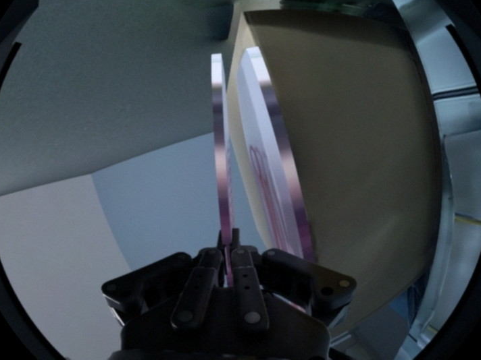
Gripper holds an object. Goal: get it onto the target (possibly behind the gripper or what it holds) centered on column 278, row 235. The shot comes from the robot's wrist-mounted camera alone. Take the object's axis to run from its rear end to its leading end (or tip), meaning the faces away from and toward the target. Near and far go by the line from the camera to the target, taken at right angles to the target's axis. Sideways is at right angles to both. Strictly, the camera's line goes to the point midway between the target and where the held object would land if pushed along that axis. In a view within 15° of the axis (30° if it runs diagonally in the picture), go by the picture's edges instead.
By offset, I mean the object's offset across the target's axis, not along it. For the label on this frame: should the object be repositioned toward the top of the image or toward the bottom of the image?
Bottom
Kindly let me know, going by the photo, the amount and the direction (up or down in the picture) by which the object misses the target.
Up, 22 mm
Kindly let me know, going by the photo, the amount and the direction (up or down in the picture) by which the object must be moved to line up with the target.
Down, 22 mm
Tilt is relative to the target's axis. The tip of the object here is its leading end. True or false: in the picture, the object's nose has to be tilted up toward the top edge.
True
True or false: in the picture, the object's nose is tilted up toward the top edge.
False
